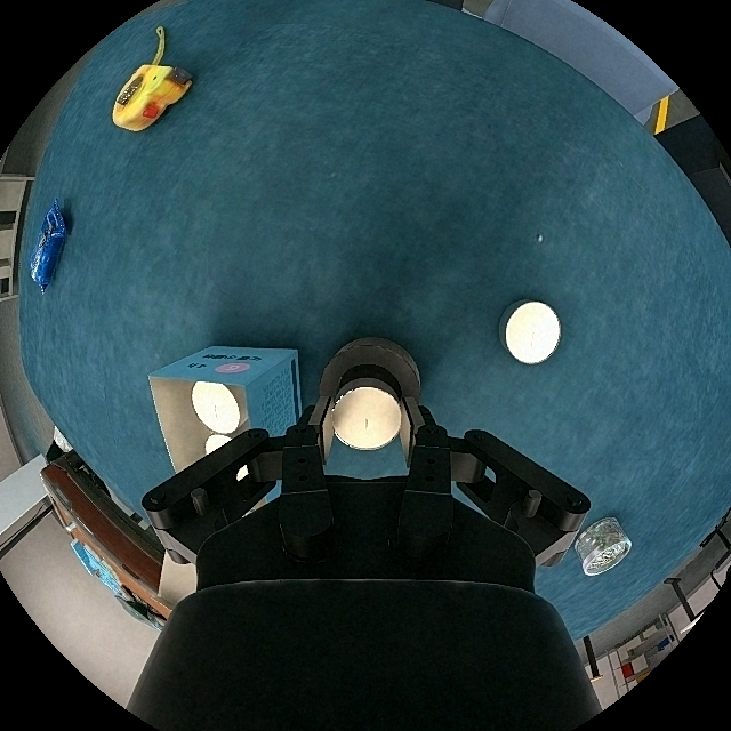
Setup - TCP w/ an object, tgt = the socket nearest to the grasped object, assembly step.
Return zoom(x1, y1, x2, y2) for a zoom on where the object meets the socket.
zoom(310, 340, 450, 480)
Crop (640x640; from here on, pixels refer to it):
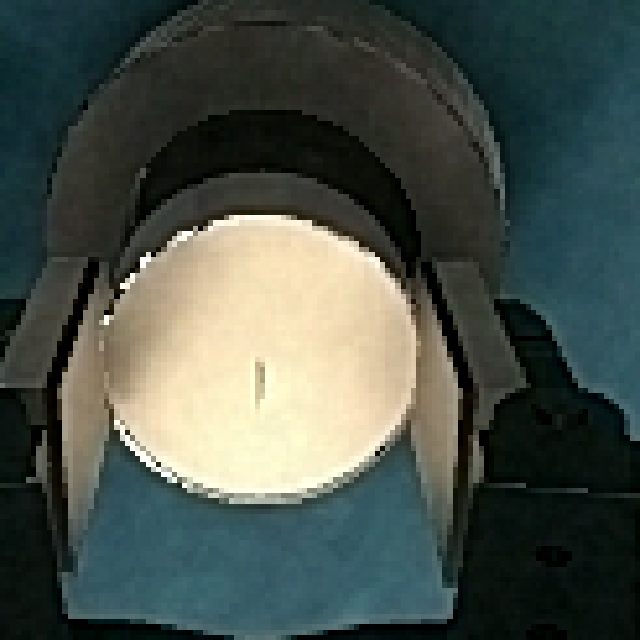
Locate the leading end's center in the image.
[260, 311]
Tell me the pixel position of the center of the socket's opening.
[269, 254]
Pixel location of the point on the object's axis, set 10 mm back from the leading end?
[260, 348]
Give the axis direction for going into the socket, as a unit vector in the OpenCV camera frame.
[0.15, -0.30, 0.94]
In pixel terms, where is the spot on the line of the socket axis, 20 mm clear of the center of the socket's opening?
[246, 322]
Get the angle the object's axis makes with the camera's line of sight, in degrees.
26
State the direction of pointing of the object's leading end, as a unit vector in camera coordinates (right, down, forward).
[0.00, -0.30, 0.95]
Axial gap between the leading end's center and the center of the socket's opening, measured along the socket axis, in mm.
8.4 mm
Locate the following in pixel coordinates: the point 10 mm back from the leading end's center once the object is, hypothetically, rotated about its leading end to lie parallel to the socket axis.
[248, 348]
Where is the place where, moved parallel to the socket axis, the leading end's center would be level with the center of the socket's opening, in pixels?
[269, 284]
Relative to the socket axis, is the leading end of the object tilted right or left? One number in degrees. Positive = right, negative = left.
-8
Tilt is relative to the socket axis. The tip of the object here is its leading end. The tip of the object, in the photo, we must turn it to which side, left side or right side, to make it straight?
right
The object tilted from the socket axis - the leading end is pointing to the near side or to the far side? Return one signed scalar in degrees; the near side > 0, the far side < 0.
-3
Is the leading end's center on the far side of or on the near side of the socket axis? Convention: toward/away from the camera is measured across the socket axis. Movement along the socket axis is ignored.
Far side
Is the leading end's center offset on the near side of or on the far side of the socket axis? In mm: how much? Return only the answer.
4.1 mm to the far side
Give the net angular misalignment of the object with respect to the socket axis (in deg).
8
